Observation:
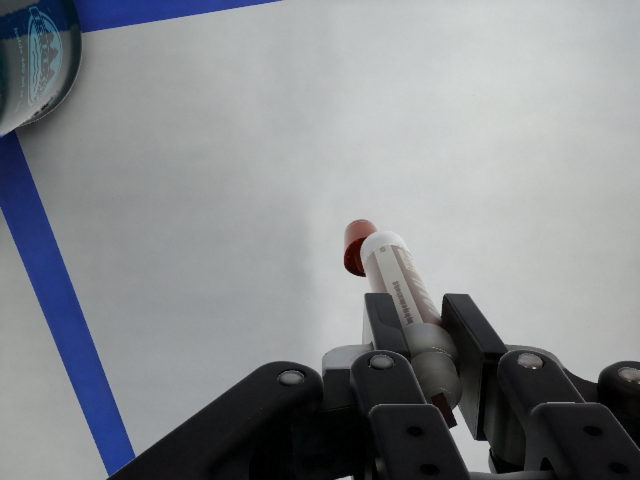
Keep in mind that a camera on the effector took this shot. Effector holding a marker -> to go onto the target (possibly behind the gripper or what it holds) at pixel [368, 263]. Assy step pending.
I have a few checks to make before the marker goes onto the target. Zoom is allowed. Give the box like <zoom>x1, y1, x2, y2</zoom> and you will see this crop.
<zoom>320, 190, 450, 320</zoom>
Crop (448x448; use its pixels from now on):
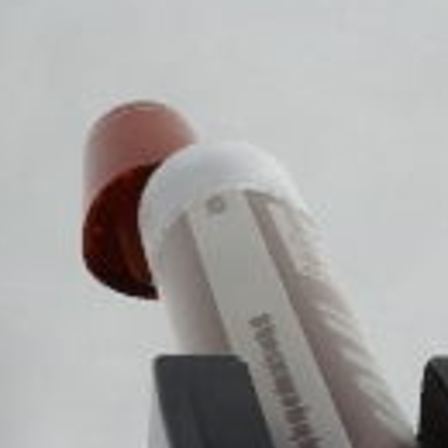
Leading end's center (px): (218, 214)
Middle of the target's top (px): (165, 254)
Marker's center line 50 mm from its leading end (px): (287, 396)
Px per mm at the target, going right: 8.6
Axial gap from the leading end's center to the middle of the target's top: 8.5 mm
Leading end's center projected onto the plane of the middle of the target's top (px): (208, 181)
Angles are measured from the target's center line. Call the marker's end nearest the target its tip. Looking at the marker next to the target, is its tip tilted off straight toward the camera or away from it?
Its tip is tilted off away from the camera.
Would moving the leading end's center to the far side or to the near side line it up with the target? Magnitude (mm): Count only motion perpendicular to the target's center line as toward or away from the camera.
Far side, 7.6 mm
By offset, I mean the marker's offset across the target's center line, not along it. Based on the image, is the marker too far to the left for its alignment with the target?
No
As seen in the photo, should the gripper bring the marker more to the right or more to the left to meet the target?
It should bring it more to the left.
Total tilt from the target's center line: 7 deg
